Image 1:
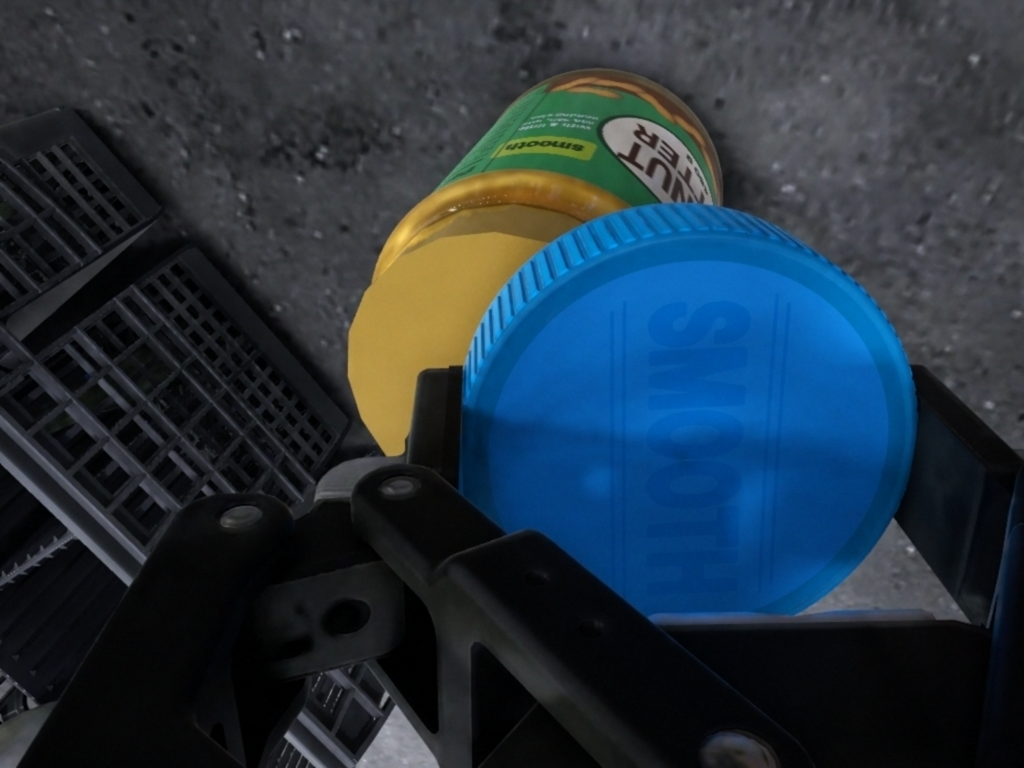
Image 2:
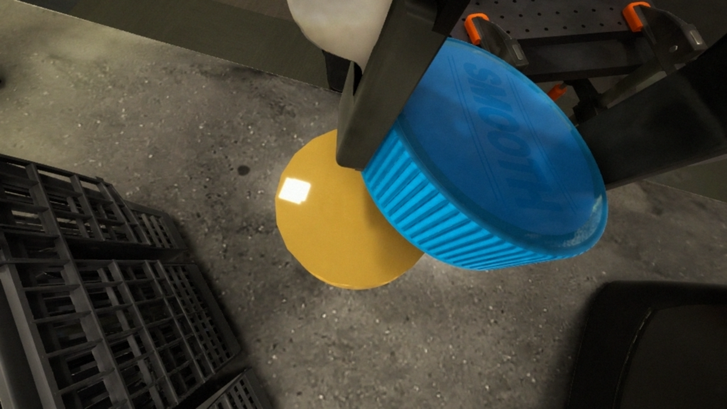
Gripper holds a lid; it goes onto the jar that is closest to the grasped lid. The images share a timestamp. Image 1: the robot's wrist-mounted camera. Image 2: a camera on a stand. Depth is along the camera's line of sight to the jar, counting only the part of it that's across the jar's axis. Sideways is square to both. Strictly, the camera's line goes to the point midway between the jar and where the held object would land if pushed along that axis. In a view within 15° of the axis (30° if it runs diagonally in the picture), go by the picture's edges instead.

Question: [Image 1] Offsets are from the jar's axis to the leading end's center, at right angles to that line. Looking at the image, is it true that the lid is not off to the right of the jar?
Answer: No
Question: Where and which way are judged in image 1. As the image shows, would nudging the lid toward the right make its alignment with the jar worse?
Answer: Yes
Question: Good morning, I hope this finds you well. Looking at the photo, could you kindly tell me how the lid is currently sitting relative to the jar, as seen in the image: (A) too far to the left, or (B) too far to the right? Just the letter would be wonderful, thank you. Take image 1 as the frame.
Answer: B
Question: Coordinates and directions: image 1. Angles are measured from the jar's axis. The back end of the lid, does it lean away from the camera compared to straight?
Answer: No
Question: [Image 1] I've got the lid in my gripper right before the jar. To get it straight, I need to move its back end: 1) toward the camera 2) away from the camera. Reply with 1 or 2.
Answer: 2
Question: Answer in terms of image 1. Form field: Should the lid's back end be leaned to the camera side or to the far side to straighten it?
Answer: The back end should be leaned 14° to the far side.
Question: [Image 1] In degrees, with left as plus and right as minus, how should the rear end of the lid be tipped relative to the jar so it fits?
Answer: +12°
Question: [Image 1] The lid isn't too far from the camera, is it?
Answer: No, it isn't.
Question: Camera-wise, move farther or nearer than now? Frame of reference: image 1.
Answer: Farther
